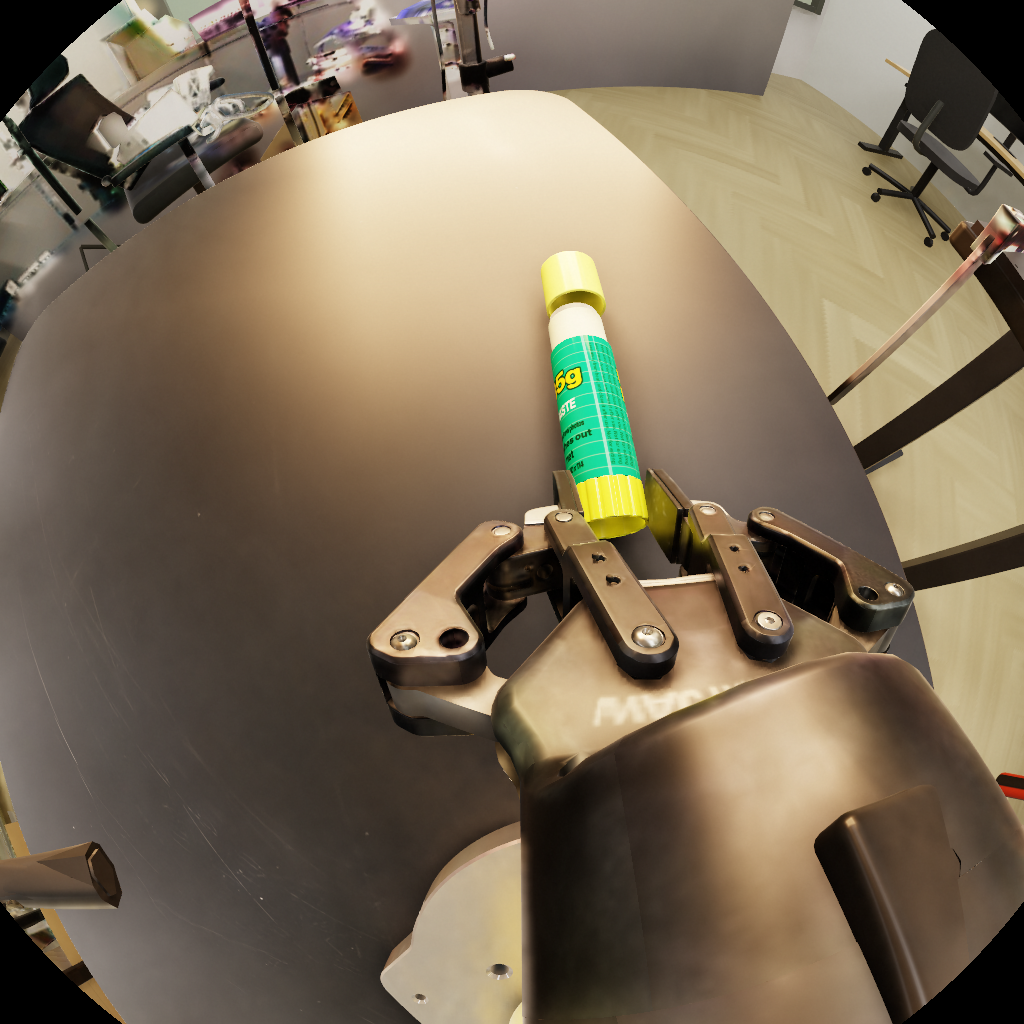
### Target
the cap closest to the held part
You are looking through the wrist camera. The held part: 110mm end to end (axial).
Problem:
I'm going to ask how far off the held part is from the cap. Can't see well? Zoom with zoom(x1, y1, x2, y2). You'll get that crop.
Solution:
zoom(440, 220, 700, 480)
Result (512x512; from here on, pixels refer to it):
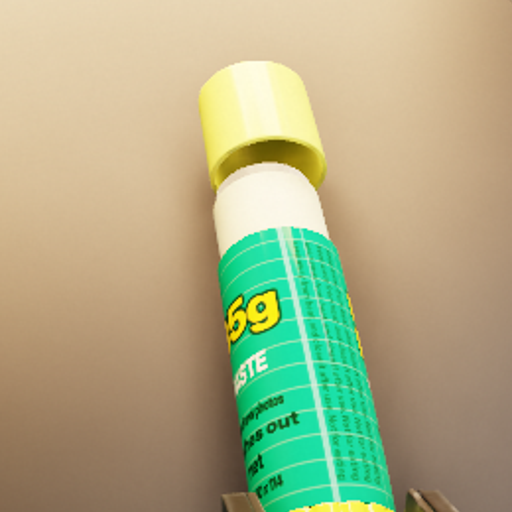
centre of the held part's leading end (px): (263, 195)
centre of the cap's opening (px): (269, 175)
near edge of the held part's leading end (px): (256, 162)
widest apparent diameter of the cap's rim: 108 px
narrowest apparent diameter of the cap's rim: 68 px
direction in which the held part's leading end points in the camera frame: [-0.07, -0.94, 0.34]
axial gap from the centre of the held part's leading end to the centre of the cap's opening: 4 mm
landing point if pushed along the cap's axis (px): (261, 184)
